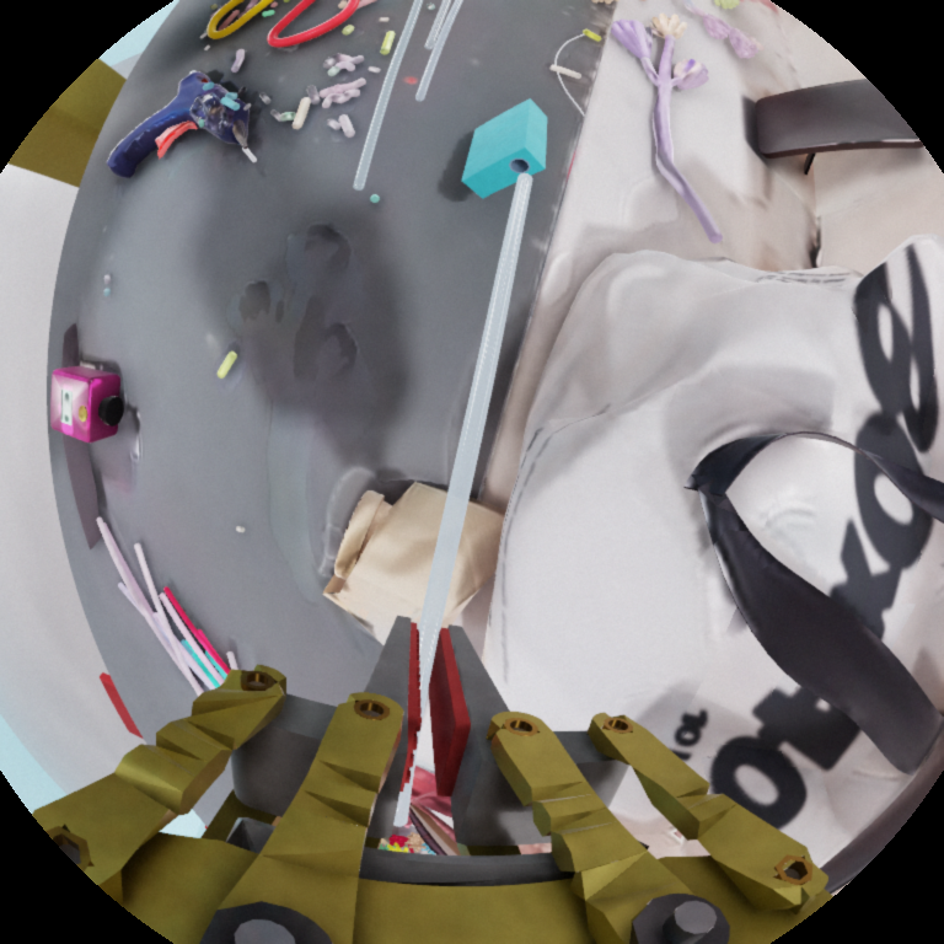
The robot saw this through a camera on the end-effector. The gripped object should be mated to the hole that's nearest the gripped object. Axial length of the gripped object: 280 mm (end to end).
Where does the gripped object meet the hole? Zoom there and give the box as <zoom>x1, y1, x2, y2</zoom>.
<zoom>470, 140, 600, 270</zoom>
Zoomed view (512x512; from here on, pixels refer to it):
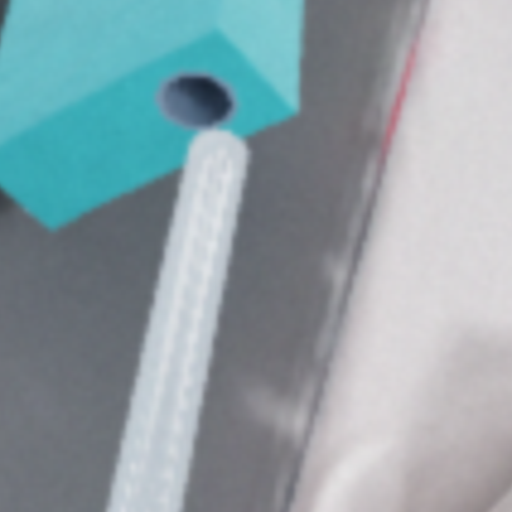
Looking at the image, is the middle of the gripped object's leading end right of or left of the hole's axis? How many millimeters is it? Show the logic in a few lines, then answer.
Leading end at [221, 141], hole at [196, 101]
Gap along the axis ≈ 1.1 mm
Pushed straight in, it lands at [221, 135]
Its miss has a component of 28.6 px right
Scale that way ≈ 8.6 px/mm
Offset = 28.6 / 8.6 = 3.3 mm
So: 3.3 mm right
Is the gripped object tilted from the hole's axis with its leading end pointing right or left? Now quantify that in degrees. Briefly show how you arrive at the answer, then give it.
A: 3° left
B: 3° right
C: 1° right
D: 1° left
Leading end at [221, 141]
50 mm back along its center line: [162, 426]
If it were straight, that would be at [190, 433]
The difference has a component of 28.7 px left
At about 10.01 px/mm, that's 28.7 / 10.01 = 2.9 mm
Its tail end leans asin(2.9 / 50) = 3° that way, so its leading end points right
So: B
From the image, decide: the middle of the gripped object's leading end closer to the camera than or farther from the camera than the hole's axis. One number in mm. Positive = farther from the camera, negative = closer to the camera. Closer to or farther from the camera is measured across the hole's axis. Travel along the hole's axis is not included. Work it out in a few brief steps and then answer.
Leading end at [221, 141], hole at [196, 101]
Gap along the axis ≈ 1.1 mm
Pushed straight in, it lands at [221, 135]
Its miss has a component of 31.7 px farther from the camera
Scale that way ≈ 6.13 px/mm
Offset = 31.7 / 6.13 = 5.2 mm
So: +5.2
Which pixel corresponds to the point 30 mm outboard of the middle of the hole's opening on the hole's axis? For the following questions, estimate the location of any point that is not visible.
[177, 259]
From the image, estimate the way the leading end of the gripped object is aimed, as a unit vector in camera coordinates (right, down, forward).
[0.19, -0.97, 0.13]
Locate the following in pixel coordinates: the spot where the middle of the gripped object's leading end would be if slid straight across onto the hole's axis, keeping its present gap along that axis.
[196, 106]
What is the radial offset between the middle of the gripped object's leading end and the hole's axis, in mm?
6.1
